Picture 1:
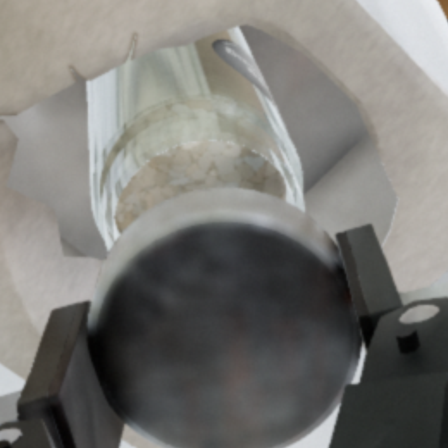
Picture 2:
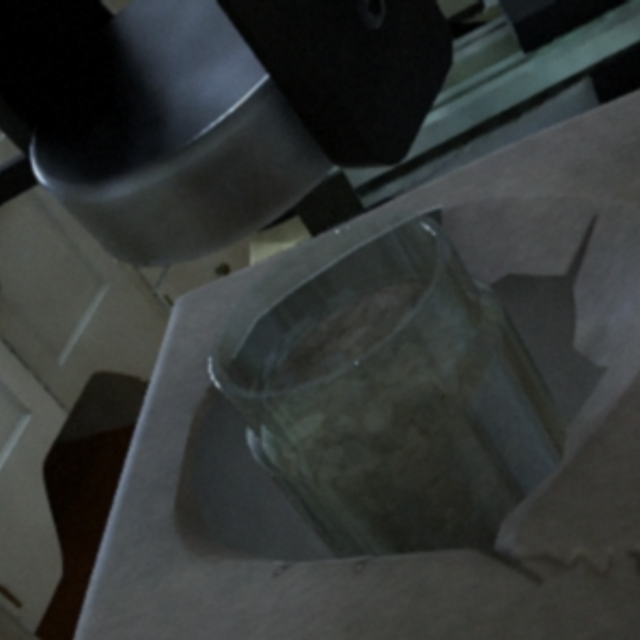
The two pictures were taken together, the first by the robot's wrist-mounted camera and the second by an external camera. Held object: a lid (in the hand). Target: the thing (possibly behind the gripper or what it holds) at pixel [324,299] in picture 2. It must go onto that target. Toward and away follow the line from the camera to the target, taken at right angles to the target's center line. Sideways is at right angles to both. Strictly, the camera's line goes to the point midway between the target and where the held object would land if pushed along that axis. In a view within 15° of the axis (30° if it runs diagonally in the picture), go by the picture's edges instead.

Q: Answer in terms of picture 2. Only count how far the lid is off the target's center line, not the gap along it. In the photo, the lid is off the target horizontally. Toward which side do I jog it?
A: The left side
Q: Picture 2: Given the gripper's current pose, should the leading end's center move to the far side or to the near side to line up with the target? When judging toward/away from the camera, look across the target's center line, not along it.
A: near side
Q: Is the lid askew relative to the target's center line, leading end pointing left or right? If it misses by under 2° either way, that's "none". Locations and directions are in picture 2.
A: right
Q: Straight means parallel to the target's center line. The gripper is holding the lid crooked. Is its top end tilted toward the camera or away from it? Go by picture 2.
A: toward
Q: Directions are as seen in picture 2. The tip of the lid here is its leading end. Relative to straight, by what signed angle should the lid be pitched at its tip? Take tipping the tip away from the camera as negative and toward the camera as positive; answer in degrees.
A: +10°
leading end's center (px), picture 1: (224,310)
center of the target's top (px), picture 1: (206,226)
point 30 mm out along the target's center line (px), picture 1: (225,309)
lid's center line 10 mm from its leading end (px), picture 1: (225,335)
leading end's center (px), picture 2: (236,131)
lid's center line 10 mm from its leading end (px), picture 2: (188,70)
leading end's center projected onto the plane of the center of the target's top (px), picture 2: (336,285)
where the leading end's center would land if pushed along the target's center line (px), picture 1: (208,239)
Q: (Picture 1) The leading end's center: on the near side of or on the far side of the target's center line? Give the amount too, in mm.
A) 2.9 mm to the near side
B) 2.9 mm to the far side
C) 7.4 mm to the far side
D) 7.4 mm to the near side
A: B
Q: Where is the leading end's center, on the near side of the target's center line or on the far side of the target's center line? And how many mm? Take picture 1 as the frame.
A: far side, 2.9 mm
